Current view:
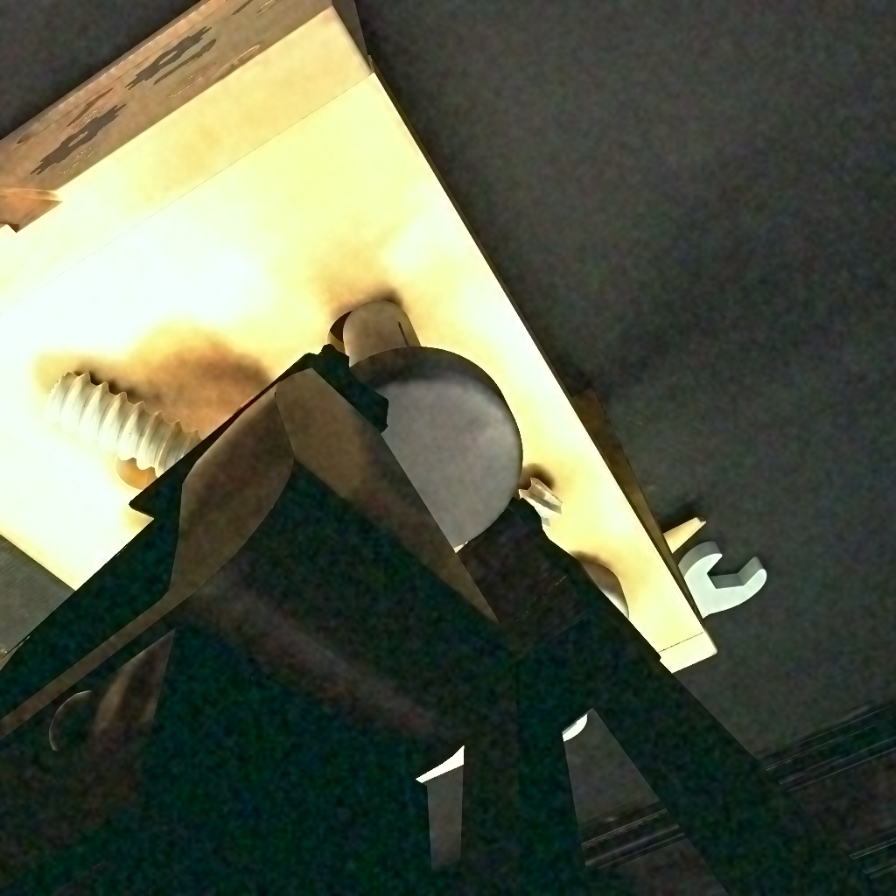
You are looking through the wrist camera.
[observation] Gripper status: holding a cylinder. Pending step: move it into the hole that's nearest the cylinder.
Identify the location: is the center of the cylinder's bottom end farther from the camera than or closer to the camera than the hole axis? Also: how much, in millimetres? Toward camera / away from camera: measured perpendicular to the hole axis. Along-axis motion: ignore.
Closer, 3 mm
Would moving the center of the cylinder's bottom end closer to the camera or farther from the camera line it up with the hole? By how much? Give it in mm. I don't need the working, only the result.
Farther, 3 mm
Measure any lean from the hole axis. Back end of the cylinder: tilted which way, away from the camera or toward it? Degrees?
Toward the camera, 8°
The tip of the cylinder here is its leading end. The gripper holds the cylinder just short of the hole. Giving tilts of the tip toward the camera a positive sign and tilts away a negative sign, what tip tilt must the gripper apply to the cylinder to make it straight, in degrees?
+8°
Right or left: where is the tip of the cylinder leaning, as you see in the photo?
left
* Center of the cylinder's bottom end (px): (377, 332)
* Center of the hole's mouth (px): (366, 343)
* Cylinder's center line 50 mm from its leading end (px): (414, 456)
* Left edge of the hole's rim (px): (326, 348)
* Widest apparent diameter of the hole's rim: 79 px
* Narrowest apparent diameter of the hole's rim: 67 px
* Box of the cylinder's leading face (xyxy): [342, 299, 411, 364]
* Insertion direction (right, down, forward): [-0.13, -0.61, 0.78]
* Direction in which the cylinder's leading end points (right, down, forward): [-0.18, -0.49, 0.85]
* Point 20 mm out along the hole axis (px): (372, 398)
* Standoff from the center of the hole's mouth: 2 mm
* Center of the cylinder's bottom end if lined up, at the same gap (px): (366, 347)
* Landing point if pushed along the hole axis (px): (376, 328)
